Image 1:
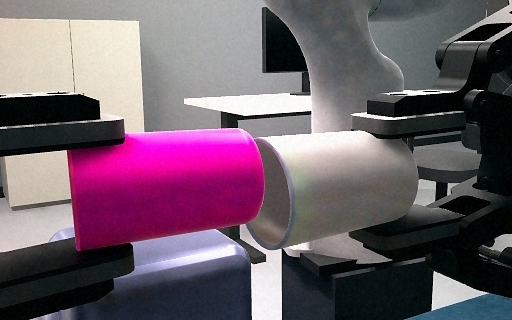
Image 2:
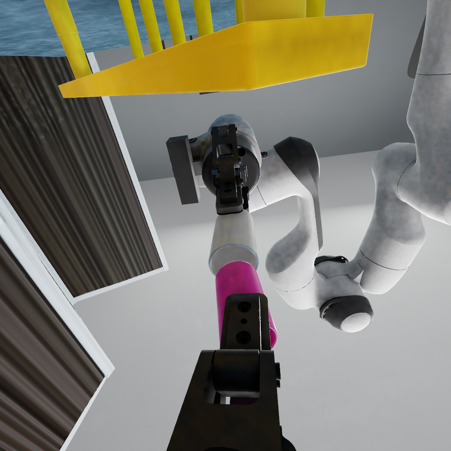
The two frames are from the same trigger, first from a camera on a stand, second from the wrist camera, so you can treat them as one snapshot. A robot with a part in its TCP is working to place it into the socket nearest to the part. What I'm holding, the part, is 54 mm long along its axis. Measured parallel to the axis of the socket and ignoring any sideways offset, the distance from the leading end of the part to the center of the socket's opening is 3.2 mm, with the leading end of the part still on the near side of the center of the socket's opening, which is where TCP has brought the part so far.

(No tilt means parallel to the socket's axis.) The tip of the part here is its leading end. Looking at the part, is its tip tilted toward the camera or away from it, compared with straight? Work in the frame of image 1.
toward

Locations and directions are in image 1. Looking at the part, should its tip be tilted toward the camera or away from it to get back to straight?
away

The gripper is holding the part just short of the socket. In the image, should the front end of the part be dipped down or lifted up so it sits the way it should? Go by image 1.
up
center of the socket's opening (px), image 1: (261, 194)
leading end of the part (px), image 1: (251, 174)
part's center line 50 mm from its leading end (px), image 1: (85, 192)
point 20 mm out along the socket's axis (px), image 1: (203, 203)
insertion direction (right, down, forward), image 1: [0.87, -0.11, 0.48]
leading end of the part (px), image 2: (235, 274)
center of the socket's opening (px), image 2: (233, 264)
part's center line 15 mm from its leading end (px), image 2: (239, 289)
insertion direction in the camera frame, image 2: [0.01, -0.54, 0.84]
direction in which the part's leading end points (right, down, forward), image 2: [-0.15, -0.51, 0.85]
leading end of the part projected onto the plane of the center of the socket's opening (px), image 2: (235, 271)
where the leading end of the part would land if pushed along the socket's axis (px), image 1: (260, 173)
